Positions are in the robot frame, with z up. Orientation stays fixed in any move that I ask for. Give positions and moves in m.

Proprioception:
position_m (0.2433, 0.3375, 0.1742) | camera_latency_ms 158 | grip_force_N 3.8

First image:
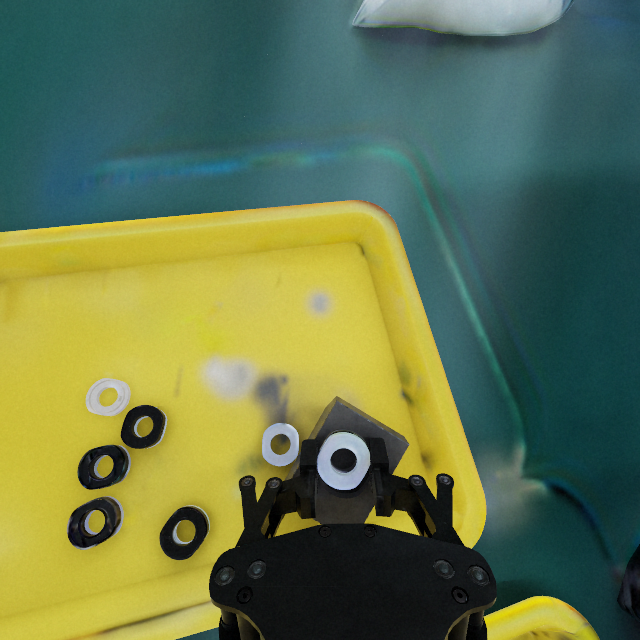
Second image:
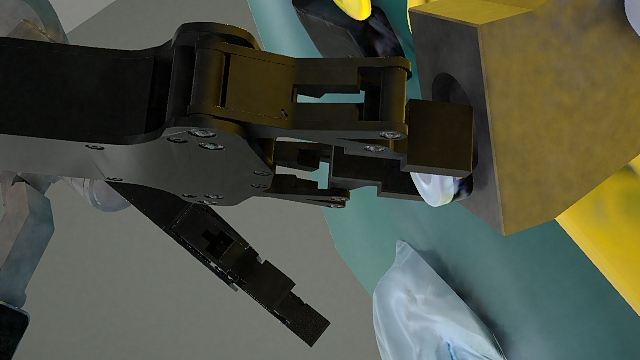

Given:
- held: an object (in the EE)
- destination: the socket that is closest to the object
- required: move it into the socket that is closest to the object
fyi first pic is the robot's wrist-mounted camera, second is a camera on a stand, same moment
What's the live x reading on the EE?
0.2433
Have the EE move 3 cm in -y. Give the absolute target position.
(0.2433, 0.3075, 0.1742)
